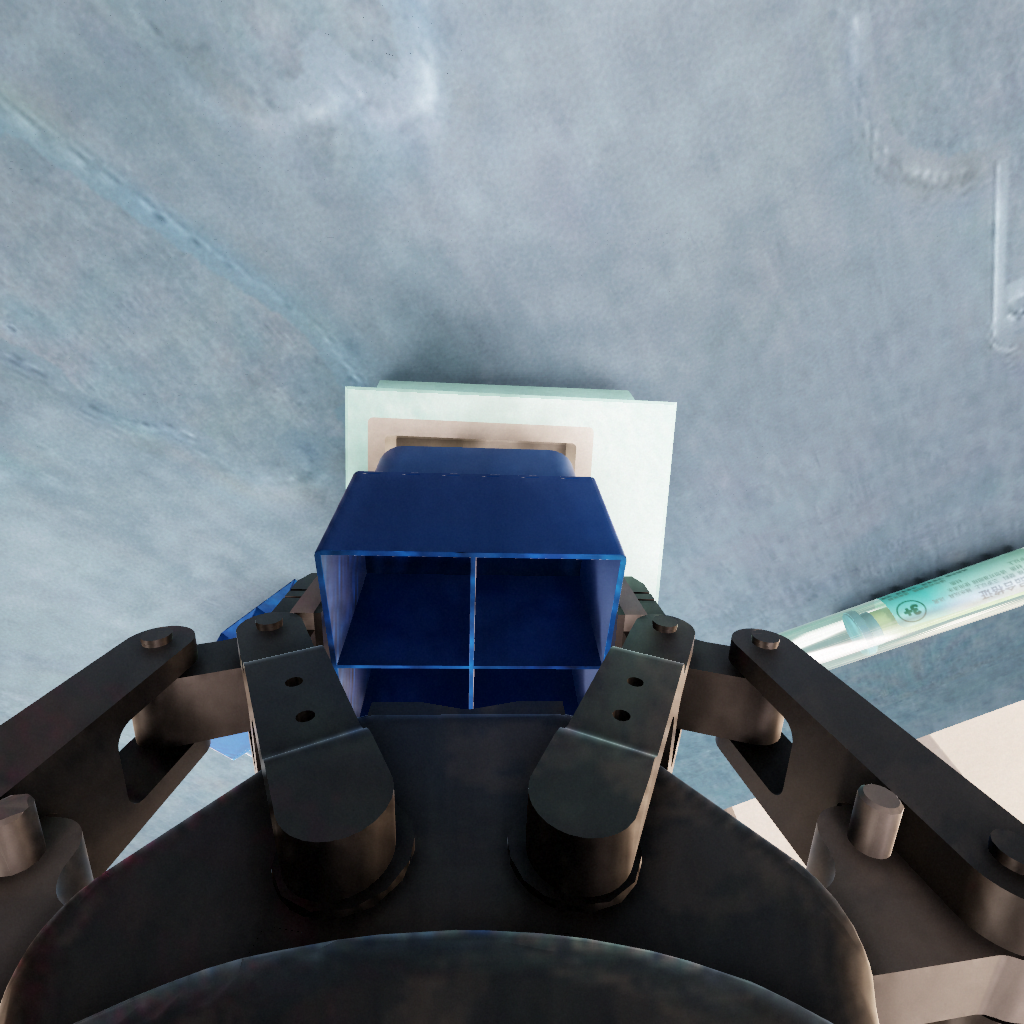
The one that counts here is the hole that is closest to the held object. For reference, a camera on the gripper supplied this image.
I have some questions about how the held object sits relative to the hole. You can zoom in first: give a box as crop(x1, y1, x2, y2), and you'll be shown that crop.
crop(270, 290, 730, 750)
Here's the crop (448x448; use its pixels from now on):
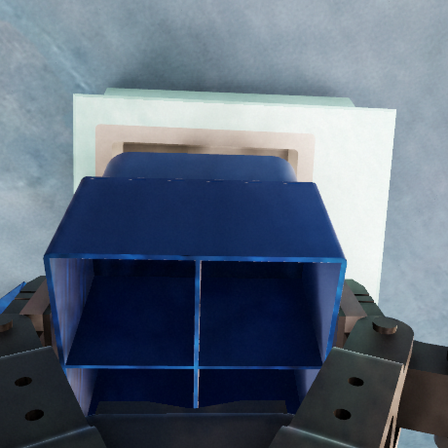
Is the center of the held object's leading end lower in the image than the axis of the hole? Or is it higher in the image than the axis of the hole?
higher
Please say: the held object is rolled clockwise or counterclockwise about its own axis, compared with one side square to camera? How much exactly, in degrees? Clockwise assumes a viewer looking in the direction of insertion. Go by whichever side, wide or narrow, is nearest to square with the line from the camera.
counterclockwise, 1 deg
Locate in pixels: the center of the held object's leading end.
[200, 236]
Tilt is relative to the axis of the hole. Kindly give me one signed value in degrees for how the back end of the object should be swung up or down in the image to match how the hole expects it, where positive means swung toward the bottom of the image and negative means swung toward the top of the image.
-20°
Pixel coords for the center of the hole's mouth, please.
[202, 236]
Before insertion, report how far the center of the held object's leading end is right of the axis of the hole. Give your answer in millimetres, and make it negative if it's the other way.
-0.6
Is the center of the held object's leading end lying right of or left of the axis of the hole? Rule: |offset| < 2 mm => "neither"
neither
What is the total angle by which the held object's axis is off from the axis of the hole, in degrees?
20 deg
